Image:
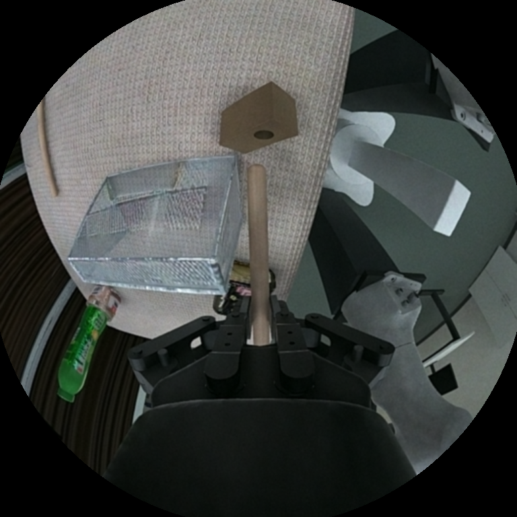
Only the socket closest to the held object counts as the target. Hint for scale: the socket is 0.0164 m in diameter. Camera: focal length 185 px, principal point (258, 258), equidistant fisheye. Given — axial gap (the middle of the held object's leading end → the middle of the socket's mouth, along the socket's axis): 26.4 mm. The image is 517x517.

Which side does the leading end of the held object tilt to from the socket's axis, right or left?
left
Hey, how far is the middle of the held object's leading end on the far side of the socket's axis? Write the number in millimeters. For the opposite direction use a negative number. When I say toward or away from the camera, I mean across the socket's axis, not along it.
+4.4
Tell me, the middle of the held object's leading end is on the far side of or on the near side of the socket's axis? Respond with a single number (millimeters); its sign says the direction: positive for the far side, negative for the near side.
+4.4
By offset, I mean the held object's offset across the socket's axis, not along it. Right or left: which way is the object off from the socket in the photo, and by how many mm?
Left, 6.3 mm
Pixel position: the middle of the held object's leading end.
(256, 165)
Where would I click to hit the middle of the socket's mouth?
(263, 135)
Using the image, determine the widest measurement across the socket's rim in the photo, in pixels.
20
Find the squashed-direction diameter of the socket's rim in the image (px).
9
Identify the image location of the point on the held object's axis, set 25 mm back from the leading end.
(257, 195)
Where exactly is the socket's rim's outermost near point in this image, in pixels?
(264, 130)
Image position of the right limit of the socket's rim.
(274, 135)
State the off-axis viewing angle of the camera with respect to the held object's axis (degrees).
69
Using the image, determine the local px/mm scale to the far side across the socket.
0.6
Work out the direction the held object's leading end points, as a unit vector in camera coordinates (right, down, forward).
[-0.03, -0.99, -0.14]
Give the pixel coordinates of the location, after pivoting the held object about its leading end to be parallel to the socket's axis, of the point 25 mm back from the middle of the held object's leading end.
(256, 195)
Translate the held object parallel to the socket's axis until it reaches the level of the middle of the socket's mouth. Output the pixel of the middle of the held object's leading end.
(256, 137)
